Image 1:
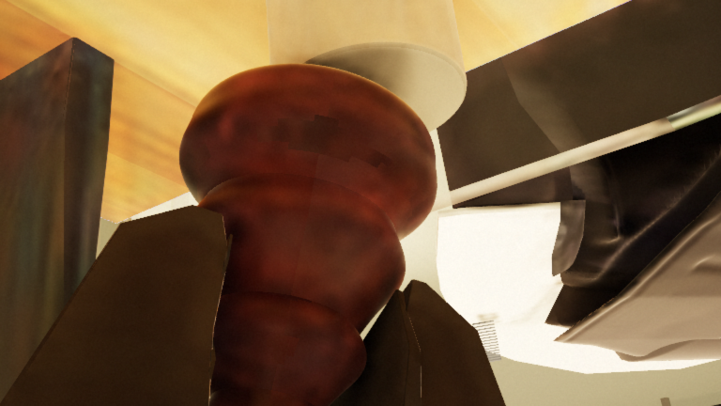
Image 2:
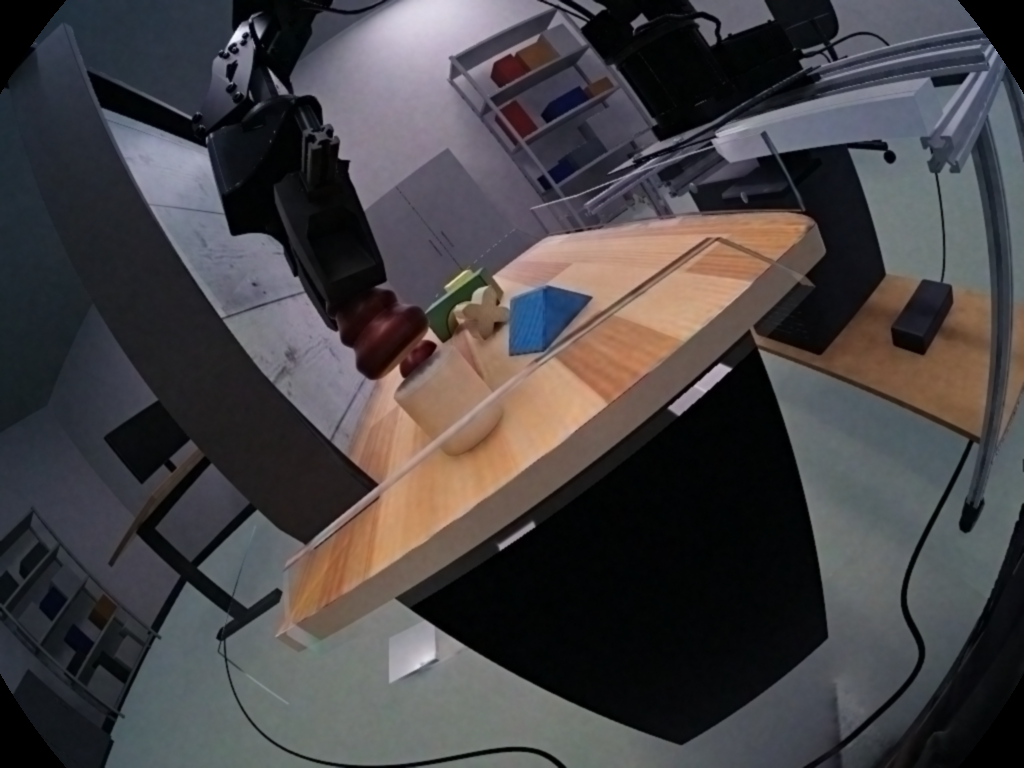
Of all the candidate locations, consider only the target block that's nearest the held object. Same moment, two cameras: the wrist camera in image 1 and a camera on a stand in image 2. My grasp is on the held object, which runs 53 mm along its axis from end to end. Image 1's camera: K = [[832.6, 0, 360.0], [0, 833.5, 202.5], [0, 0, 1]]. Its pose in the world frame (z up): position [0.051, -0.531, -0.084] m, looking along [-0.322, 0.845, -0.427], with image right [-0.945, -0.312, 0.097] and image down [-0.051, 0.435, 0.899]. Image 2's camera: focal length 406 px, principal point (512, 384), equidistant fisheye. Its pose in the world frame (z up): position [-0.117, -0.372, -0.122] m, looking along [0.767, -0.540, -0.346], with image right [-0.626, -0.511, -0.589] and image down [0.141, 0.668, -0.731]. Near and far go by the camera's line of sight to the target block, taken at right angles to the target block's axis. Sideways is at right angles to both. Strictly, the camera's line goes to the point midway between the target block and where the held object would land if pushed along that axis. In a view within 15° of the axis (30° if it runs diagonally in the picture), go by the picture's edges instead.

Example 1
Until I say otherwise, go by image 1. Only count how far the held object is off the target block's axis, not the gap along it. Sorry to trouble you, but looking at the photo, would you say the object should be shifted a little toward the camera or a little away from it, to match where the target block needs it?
away
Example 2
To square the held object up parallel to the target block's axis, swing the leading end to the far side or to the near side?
Near side
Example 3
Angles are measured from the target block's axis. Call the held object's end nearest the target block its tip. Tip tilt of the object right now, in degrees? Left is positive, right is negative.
-12°
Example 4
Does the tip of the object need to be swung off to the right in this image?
No.
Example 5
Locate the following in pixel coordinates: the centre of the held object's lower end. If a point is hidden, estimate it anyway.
(317, 129)
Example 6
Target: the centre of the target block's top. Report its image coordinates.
(370, 104)
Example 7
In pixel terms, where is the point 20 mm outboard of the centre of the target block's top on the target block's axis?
(385, 229)
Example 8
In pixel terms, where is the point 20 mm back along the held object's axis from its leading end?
(292, 261)
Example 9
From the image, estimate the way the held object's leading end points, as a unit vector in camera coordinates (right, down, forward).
[0.12, -0.85, 0.52]
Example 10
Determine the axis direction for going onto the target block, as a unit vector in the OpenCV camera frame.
[-0.10, -0.90, 0.43]
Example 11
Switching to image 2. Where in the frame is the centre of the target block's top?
(422, 370)
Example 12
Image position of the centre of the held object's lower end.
(404, 354)
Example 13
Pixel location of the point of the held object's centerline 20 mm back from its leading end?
(367, 317)
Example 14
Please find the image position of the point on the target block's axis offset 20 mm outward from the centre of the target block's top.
(385, 327)
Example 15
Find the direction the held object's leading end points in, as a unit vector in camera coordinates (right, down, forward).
[0.71, 0.70, 0.13]
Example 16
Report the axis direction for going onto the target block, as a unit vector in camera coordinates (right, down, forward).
[0.59, 0.73, 0.35]
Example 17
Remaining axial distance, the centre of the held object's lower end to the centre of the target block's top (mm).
7.3 mm
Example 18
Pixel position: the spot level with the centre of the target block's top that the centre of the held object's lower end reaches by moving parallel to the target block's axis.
(416, 368)
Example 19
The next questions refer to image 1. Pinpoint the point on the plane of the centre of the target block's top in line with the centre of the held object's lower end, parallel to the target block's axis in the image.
(313, 84)
